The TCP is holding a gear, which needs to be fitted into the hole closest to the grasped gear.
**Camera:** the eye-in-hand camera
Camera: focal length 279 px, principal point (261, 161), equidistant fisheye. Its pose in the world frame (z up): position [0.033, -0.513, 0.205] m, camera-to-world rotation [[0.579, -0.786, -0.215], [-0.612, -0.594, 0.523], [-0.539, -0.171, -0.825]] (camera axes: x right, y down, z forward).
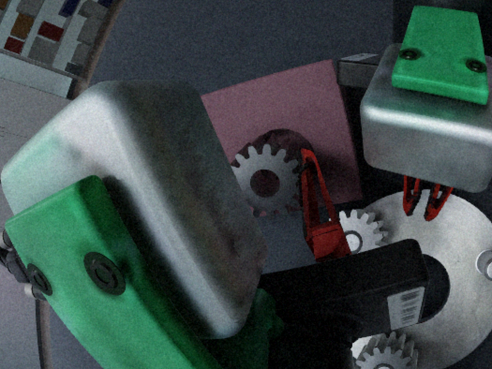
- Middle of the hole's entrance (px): (281, 163)
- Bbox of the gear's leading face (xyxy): [238, 133, 307, 200]
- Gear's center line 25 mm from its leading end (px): (265, 183)
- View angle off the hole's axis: 12.8°
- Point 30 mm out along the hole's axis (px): (269, 167)
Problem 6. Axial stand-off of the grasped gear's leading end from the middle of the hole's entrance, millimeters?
Can't tell exactly from nearly end-on: roughly 0 to 16 mm. A look from the side would help.
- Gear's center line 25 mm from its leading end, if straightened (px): (260, 172)
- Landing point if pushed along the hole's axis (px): (275, 167)
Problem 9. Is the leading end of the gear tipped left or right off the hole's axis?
Left
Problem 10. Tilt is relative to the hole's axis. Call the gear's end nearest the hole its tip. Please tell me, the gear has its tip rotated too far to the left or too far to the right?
Too far to the left.
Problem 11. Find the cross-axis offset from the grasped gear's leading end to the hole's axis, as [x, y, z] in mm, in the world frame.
[4.1, -1.6, -0.6]
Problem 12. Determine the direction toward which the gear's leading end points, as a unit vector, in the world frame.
[0.13, 0.55, -0.83]
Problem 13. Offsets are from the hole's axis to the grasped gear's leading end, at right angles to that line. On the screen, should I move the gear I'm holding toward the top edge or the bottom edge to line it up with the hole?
top
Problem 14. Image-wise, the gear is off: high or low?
Low
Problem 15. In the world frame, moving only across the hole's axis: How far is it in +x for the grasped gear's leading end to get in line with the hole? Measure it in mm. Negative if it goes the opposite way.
4.1
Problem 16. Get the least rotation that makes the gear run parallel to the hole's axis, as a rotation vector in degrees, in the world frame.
[-12, 7, 3]
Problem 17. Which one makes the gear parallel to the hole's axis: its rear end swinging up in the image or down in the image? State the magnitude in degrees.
Up, 13.4°
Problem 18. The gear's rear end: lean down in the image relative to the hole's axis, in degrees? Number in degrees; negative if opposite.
13.4
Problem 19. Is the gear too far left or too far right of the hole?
left
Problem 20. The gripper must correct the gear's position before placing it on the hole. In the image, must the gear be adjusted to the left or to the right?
To the right
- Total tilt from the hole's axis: 14.3°
